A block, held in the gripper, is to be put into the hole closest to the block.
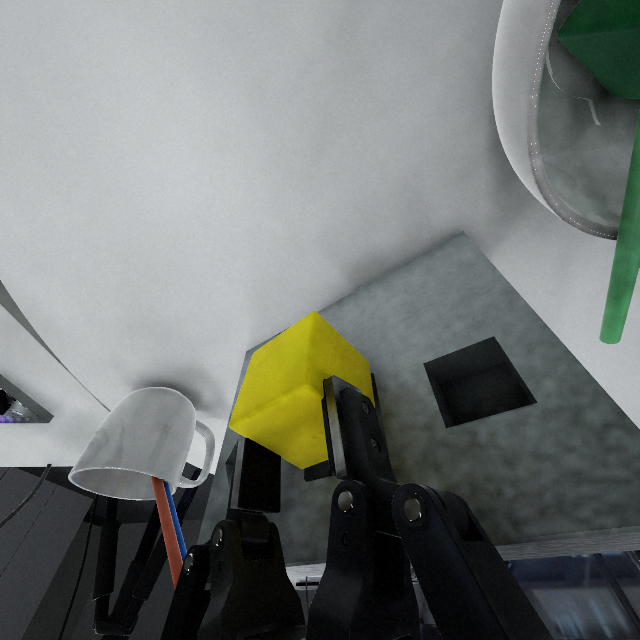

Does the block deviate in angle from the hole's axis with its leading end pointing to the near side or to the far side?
near side
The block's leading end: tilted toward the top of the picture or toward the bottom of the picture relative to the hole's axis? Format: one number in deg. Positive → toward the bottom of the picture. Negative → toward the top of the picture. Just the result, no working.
1
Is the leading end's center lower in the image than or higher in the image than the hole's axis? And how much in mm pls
higher, 3.9 mm
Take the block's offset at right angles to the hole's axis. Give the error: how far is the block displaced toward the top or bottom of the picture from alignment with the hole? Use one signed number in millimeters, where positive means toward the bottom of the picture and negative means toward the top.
-3.9 mm
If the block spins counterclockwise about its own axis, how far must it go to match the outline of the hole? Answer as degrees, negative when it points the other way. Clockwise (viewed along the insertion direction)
-1
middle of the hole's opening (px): (340, 424)
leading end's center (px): (337, 413)
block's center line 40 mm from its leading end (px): (287, 375)
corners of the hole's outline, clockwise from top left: (306, 398), (373, 371), (390, 461), (303, 483)
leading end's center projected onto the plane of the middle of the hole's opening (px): (344, 418)
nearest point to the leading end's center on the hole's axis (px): (334, 419)
